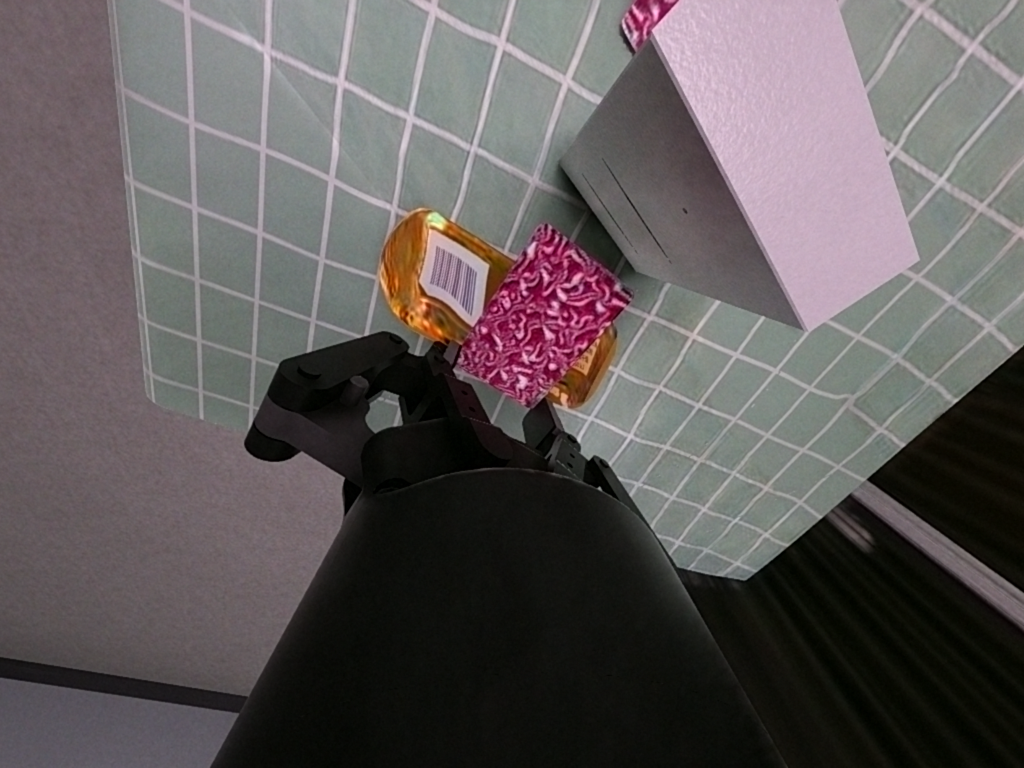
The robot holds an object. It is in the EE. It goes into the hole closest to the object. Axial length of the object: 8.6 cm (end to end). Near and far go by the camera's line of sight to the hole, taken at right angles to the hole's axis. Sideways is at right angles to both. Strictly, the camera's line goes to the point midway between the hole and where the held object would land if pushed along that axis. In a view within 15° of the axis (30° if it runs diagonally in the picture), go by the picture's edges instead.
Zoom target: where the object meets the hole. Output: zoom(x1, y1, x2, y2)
zoom(360, 100, 710, 450)
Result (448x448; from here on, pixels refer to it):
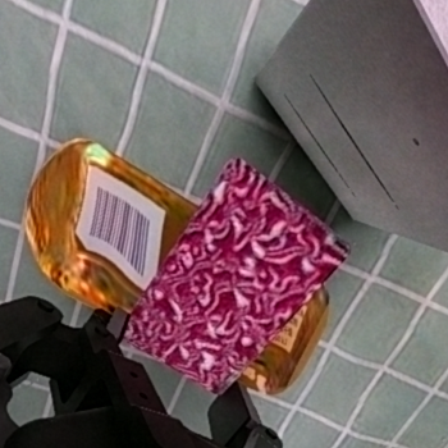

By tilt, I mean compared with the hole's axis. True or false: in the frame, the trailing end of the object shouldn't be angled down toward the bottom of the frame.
True

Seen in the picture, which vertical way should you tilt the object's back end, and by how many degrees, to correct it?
Up, 11.3°

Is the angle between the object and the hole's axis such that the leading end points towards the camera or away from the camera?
towards

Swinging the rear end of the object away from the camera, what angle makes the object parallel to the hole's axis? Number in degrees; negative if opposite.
-9.6

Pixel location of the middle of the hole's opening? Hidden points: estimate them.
[357, 147]

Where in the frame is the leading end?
[297, 202]

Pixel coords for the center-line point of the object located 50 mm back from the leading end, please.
[216, 307]

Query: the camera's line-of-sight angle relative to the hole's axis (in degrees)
74.5 degrees

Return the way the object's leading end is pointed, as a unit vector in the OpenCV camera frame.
[0.55, -0.69, -0.47]

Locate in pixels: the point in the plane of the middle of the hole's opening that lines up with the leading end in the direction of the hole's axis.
[358, 146]

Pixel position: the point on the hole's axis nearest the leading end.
[296, 202]
